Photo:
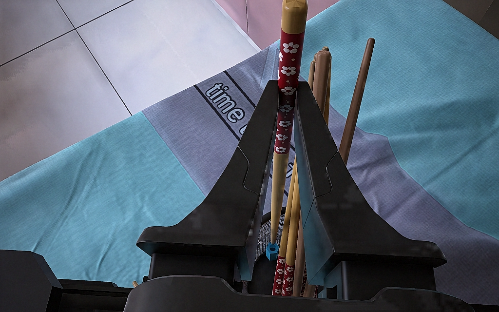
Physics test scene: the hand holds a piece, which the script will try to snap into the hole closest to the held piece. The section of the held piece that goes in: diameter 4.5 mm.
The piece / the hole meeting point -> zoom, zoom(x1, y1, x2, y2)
zoom(220, 190, 320, 290)
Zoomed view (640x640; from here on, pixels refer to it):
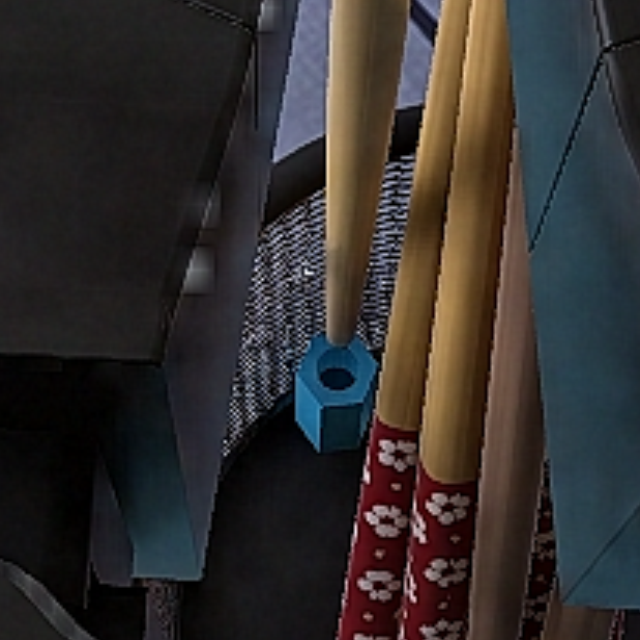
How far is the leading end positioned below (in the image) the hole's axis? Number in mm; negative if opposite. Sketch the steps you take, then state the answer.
Leading end at [340, 335], hole at [337, 369]
Gap along the axis ≈ 18.1 mm
Pushed straight in, it lands at [338, 365]
Its miss has a component of 3.9 px up in the image
Scale that way ≈ 7.39 px/mm
Offset = 3.9 / 7.39 = 0.5 mm
Answer: -0.5
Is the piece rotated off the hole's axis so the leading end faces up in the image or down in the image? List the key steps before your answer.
Leading end at [340, 335]
50 mm back along its center line: [352, 202]
If it were straight, that would be at [347, 233]
The difference has a component of 31.3 px up in the image
At about 8.78 px/mm, that's 31.3 / 8.78 = 3.6 mm
Its tail end leans asin(3.6 / 50) = 4° that way, so its leading end points down in the image
Answer: down
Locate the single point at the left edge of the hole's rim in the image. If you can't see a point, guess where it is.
[316, 369]
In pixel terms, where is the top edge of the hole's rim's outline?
[337, 347]
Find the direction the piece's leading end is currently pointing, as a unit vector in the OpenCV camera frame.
[0.03, 0.49, 0.87]
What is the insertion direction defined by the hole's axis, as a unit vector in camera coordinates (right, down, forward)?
[0.04, 0.43, 0.90]
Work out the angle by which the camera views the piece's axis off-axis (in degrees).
17°
